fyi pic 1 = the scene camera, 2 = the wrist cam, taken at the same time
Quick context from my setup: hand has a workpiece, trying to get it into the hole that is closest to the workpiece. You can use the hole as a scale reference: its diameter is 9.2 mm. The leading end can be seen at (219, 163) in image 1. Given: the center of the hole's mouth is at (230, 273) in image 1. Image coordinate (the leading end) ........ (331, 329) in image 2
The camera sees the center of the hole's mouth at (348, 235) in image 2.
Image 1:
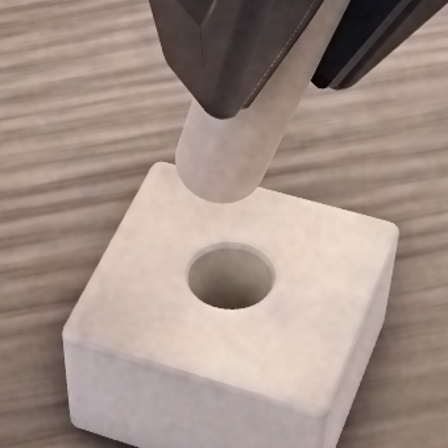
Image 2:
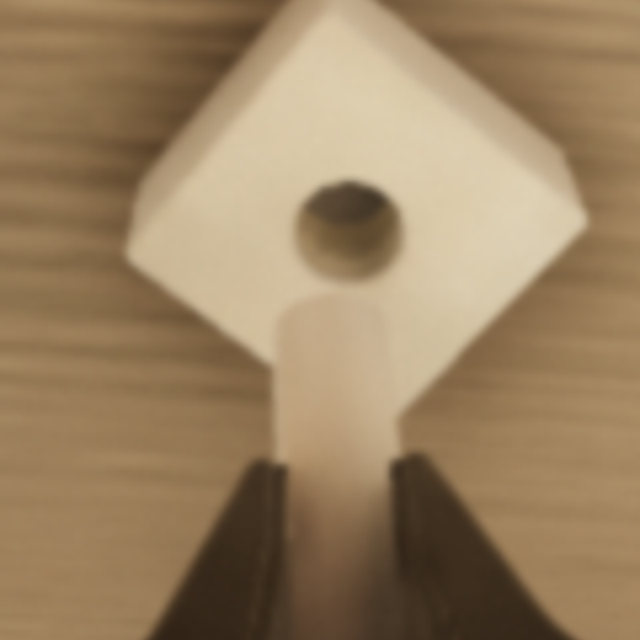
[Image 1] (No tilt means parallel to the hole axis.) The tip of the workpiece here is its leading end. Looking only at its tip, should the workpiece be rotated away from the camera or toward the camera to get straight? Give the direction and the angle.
Toward the camera, 21°
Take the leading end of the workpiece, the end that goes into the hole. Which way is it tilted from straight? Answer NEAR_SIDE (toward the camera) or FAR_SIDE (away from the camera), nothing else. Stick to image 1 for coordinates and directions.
FAR_SIDE
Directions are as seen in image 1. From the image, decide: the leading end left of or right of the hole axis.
Left
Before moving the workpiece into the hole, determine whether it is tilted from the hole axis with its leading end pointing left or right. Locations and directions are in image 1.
Left
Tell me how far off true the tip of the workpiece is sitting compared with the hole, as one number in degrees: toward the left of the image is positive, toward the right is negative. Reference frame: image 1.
9°
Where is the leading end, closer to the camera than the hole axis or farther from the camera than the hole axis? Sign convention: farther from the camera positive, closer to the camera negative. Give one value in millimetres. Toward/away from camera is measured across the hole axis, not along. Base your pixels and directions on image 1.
-1.0
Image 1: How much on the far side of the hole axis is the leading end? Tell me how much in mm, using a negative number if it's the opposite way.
-1.0
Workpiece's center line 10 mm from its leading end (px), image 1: (238, 117)
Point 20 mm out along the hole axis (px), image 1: (236, 136)
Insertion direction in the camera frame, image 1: [0.00, 0.72, 0.70]
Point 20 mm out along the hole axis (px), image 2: (355, 342)
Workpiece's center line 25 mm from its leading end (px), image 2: (345, 614)
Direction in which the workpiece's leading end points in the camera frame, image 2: [-0.03, -0.68, 0.74]
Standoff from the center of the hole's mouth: 17.2 mm
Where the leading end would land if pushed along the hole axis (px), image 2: (327, 239)
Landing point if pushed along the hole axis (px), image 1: (215, 279)
